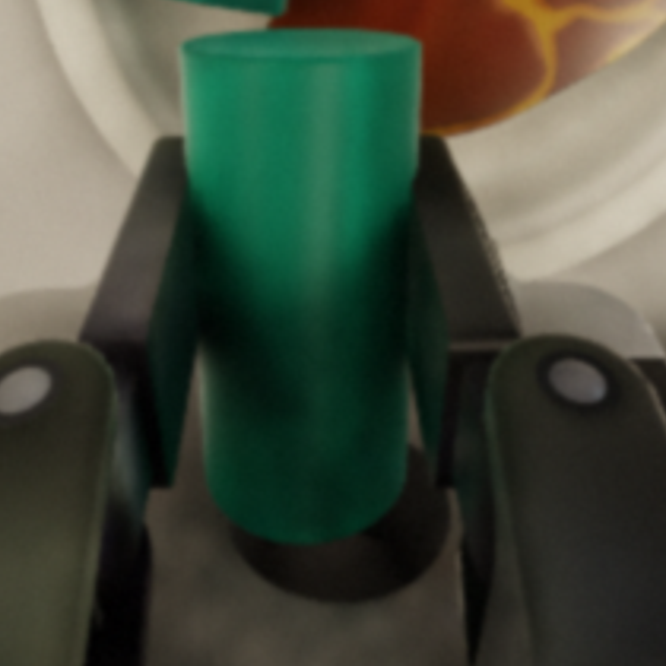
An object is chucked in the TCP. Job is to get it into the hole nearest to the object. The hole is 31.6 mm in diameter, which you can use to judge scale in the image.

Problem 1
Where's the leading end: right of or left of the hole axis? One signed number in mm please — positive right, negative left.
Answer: -4
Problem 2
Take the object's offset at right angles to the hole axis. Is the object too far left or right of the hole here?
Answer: left
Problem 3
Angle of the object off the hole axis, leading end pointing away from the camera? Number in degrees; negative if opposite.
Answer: 0
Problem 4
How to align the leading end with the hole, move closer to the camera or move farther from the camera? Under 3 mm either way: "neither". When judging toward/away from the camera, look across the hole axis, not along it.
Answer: neither
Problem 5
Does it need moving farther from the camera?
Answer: No.
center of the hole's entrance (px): [336, 496]
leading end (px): [305, 460]
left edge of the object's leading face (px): [206, 459]
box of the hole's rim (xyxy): [224, 420, 450, 602]
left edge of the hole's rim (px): [225, 494]
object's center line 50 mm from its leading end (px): [301, 118]
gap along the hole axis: 5 mm
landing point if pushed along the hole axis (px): [306, 487]
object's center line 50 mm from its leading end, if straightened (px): [304, 118]
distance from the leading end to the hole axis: 5 mm
